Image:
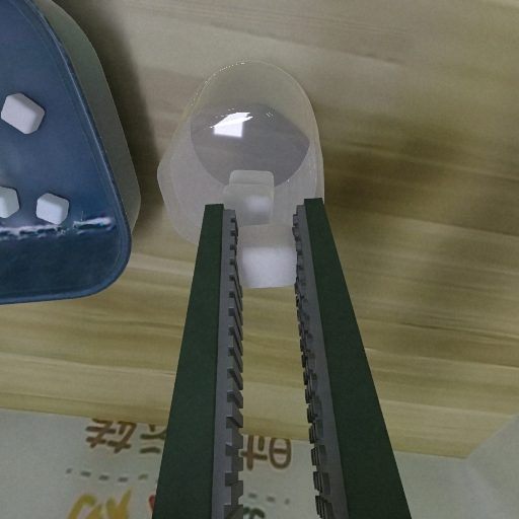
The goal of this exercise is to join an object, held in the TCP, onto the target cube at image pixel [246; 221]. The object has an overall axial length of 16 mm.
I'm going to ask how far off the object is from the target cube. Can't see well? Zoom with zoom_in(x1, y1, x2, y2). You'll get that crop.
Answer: zoom_in(160, 150, 330, 320)
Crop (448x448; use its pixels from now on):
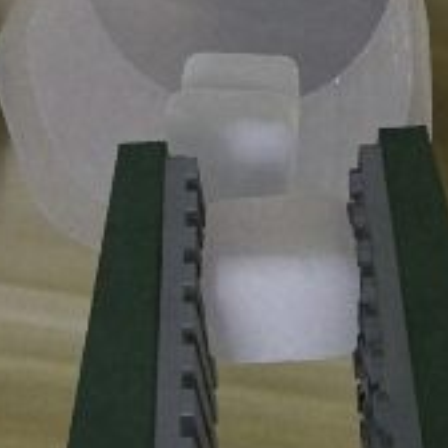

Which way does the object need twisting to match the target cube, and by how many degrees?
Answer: Clockwise, 7°

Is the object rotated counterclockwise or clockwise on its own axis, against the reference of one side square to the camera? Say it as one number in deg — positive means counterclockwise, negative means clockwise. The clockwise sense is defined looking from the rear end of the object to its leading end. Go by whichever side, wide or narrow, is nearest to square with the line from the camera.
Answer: 2

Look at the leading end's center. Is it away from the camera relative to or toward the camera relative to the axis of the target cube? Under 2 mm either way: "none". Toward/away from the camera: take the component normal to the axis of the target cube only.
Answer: none

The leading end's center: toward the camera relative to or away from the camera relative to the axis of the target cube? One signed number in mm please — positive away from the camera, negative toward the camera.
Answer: 1
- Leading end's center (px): (277, 237)
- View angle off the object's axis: 30°
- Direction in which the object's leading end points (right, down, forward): [-0.01, -0.56, 0.83]
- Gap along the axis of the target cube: 8 mm
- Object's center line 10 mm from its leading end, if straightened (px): (278, 287)
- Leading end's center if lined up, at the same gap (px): (223, 223)
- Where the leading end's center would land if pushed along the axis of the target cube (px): (277, 201)
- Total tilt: 2°
